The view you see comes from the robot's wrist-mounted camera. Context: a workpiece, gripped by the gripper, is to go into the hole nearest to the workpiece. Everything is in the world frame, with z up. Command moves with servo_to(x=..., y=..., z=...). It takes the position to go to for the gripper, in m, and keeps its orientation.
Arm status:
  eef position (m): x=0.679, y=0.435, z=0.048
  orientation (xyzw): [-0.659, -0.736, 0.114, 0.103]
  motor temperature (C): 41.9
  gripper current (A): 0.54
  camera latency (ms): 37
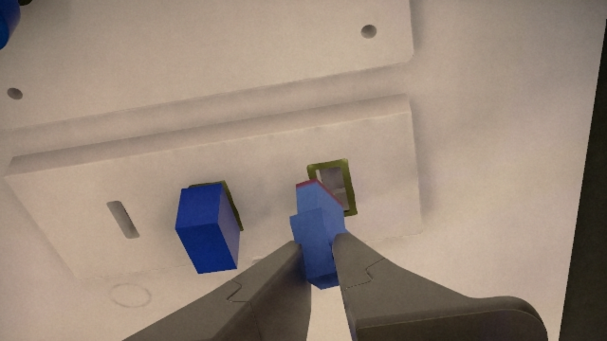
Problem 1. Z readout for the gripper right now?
0.048

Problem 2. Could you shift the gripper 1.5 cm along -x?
servo_to(x=0.664, y=0.435, z=0.048)

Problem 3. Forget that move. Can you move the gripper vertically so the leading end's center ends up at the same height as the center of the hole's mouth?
servo_to(x=0.679, y=0.435, z=0.043)
